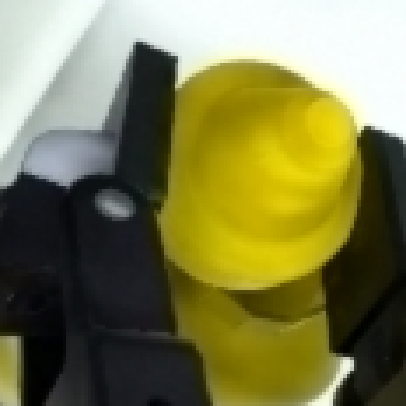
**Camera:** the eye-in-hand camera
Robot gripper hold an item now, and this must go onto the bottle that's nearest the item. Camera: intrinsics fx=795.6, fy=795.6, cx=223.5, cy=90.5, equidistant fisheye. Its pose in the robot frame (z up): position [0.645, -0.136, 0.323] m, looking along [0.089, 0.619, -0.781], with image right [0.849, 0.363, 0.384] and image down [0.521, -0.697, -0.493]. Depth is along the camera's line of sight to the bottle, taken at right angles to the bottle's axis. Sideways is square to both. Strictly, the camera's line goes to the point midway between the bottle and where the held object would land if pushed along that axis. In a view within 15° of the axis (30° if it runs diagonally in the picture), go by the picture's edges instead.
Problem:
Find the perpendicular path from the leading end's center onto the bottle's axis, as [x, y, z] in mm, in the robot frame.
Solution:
[14.1, 0.5, 0.0]

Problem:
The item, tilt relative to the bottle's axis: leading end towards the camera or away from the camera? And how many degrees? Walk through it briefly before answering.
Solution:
If it were straight, the item would be seen about 34° from end-on
It's seen about 26° from end-on
Its back end leans 34 - 26 = 8° towards the camera, so its leading end points away from the camera
=> away, 8°

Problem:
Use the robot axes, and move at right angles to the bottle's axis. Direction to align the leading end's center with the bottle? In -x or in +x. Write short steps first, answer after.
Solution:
Move down in the image ≈ 13.0 mm, along [0.93, -0.37, 0.00]
Move away from the camera ≈ 5.7 mm, along [0.37, 0.93, 0.00]
x: 13.0 × 0.93 + 5.7 × 0.37 = 14.2 mm
=> +x

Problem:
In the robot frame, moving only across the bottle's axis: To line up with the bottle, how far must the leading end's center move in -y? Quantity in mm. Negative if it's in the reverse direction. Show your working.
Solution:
Move down in the image ≈ 13.0 mm, along [0.93, -0.37, 0.00]
Move away from the camera ≈ 5.7 mm, along [0.37, 0.93, 0.00]
y: 13.0 × -0.37 + 5.7 × 0.93 = 0.5 mm
=> -0.5

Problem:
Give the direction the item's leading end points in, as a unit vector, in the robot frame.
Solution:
[-0.03, 0.18, -0.98]

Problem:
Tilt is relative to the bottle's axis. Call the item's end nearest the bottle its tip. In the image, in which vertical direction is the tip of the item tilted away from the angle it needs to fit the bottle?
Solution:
Up

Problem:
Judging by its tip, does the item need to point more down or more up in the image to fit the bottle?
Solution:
down

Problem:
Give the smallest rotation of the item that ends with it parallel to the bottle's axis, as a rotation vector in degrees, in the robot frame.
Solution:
[-10, -2, 0]

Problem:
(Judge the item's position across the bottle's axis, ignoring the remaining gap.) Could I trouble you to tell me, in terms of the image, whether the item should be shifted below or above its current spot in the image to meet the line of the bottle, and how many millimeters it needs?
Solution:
Below, 13.0 mm

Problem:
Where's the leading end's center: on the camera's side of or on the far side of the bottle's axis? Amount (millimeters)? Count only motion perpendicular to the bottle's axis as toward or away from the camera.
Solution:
camera's side, 5.7 mm

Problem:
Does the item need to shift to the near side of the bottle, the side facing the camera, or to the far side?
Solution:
far

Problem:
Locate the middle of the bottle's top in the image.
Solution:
(277, 242)

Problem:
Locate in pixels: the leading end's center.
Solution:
(238, 183)

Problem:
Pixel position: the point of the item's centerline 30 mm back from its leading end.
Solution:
(313, 132)

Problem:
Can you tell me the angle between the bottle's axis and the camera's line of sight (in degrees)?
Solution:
34°

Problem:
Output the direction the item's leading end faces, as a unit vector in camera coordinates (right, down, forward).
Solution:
[-0.34, 0.34, 0.88]

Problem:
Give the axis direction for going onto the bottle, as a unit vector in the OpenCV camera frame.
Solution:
[-0.38, 0.49, 0.78]

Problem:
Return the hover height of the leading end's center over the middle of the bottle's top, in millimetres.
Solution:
11.8 mm

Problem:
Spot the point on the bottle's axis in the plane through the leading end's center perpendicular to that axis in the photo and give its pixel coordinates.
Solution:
(306, 220)

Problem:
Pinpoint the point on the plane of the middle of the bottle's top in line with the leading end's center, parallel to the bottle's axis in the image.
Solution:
(213, 208)
